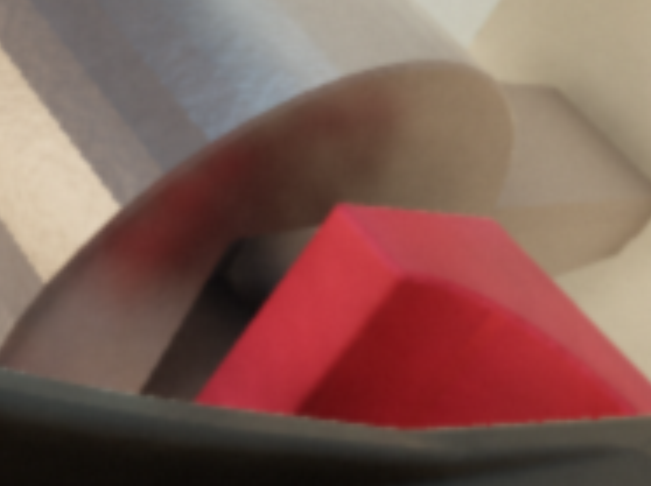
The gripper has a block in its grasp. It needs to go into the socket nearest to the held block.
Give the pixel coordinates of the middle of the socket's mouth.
[269, 315]
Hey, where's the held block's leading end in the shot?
[343, 309]
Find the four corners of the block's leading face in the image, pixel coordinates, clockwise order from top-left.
[334, 199], [492, 214], [349, 393], [179, 414]
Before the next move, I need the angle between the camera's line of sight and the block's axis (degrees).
64.8°
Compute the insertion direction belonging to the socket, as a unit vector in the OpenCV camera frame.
[-0.59, -0.70, 0.39]
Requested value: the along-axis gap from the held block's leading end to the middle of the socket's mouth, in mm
8.8 mm
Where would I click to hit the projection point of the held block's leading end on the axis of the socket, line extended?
[312, 370]
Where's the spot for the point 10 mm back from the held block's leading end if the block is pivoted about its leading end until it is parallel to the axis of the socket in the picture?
[398, 377]
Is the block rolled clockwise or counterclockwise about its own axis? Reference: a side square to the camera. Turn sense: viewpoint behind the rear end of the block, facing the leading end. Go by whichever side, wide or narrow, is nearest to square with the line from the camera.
counterclockwise
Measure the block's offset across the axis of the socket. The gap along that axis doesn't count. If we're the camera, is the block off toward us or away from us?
toward us
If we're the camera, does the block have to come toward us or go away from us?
away from us
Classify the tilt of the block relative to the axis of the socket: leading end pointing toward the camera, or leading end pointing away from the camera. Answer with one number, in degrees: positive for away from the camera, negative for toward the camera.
3.8
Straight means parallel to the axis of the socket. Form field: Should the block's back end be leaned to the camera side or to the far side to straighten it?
The back end should be leaned 3.8° to the far side.
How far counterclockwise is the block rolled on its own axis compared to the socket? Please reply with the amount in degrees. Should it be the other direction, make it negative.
-8.8
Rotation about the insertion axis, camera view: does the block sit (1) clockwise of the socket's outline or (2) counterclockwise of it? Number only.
1
